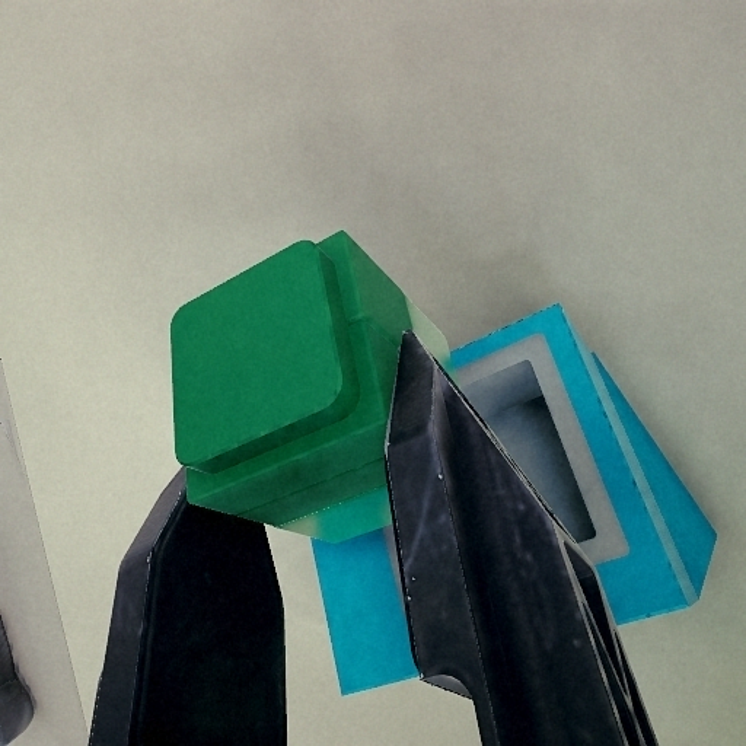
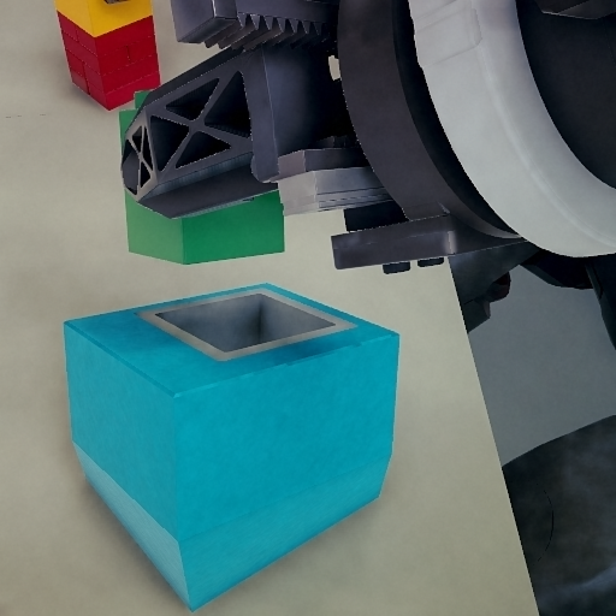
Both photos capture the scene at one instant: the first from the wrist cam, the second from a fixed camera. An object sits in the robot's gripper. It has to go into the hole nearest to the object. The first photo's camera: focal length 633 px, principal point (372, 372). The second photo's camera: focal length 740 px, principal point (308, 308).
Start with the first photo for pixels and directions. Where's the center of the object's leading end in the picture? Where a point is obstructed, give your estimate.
(390, 437)
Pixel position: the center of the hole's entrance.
(474, 474)
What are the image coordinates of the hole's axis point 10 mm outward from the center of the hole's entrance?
(456, 467)
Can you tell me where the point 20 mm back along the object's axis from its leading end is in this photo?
(334, 404)
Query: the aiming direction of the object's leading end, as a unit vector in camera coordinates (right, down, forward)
[0.47, 0.36, 0.80]
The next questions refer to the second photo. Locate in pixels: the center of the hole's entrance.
(244, 319)
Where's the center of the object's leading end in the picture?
(205, 252)
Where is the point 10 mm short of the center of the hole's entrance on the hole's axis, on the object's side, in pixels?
(244, 285)
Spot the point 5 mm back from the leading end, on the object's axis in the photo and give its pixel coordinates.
(205, 234)
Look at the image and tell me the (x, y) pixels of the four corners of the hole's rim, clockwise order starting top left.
(153, 314), (259, 293), (337, 324), (225, 352)
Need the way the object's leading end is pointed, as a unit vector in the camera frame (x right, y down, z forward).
[0.01, 0.98, 0.22]
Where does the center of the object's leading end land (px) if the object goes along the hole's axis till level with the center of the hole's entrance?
(206, 317)
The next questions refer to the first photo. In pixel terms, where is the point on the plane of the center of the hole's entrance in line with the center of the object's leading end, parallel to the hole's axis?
(430, 453)
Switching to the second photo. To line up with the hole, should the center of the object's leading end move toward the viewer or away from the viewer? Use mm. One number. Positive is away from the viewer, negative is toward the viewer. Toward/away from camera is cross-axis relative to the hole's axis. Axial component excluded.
-2.0
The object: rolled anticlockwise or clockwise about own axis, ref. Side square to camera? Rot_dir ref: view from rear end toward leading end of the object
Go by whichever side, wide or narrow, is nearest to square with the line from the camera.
Anticlockwise
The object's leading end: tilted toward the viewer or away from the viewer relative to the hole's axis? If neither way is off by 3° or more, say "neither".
Toward
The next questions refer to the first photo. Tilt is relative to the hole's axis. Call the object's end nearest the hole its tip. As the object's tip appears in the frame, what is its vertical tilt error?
Tip tilted down
